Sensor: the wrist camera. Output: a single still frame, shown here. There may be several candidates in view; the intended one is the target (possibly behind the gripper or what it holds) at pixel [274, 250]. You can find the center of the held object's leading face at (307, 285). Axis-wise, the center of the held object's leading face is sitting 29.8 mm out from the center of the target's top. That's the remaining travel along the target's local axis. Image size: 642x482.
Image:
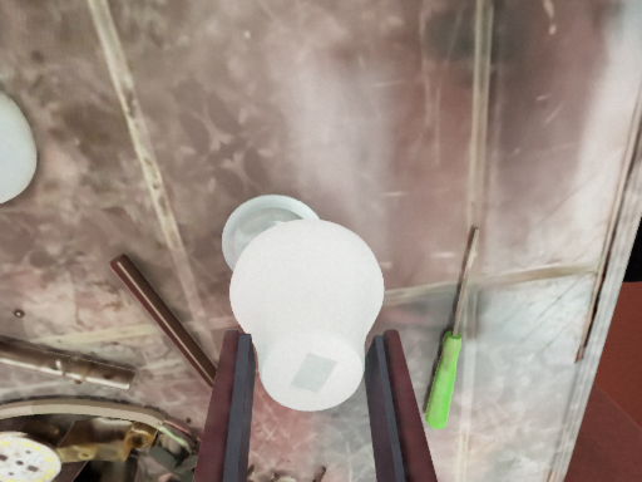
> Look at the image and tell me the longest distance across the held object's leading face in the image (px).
145 px
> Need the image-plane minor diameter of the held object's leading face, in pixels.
124 px
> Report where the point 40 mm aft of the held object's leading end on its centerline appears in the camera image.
(311, 357)
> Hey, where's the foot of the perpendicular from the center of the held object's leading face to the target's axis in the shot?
(269, 282)
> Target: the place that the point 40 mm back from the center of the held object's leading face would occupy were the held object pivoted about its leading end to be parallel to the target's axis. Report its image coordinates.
(310, 354)
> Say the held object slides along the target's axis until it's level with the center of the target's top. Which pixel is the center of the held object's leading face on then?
(305, 253)
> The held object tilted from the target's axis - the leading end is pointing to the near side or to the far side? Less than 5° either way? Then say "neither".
neither
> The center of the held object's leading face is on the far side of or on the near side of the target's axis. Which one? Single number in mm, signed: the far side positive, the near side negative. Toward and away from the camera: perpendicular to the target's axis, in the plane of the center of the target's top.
0.6
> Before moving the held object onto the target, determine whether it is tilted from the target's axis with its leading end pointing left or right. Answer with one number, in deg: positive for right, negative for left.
-1
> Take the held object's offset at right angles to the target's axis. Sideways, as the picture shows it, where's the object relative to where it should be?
Too far right
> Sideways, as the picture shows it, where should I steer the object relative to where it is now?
Further left
